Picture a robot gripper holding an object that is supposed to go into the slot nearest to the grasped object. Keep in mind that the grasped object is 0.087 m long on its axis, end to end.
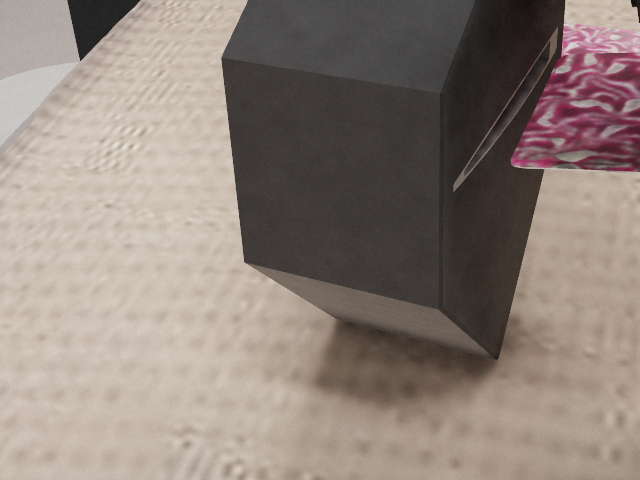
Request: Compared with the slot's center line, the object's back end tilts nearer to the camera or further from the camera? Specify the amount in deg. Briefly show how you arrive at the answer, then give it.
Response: Leading end at [535, 106]
20 mm back along its center line: [624, 108]
If it were straight, that would be at [622, 121]
The difference has a component of 0.3 px further from the camera
At about 0.73 px/mm, that's 0.3 / 0.73 = 0.4 mm
Its back end leans asin(0.4 / 20) = 1° that way, so its leading end points nearer to the camera
Answer: Further, 1 degree
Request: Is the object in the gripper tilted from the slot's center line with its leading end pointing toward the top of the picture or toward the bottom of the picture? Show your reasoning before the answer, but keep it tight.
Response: Leading end at [535, 106]
20 mm back along its center line: [624, 108]
If it were straight, that would be at [622, 121]
The difference has a component of 12.4 px toward the top of the picture
At about 4.5 px/mm, that's 12.4 / 4.5 = 2.8 mm
Its back end leans asin(2.8 / 20) = 8° that way, so its leading end points toward the bottom of the picture
Answer: Down
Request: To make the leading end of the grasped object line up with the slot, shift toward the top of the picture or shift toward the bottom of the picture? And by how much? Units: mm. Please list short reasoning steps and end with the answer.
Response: Leading end at [535, 106], slot at [510, 111]
Gap along the axis ≈ 6.0 mm
Pushed straight in, it lands at [510, 102]
Its miss has a component of 8.4 px toward the top of the picture
Scale that way ≈ 4.31 px/mm
Offset = 8.4 / 4.31 = 1.9 mm
Answer: Down, 1.9 mm
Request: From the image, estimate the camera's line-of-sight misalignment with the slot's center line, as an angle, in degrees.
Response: 75 degrees
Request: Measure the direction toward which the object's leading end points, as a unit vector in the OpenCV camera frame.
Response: [-0.92, -0.07, 0.38]
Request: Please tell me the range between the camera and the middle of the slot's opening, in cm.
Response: 26.7 cm
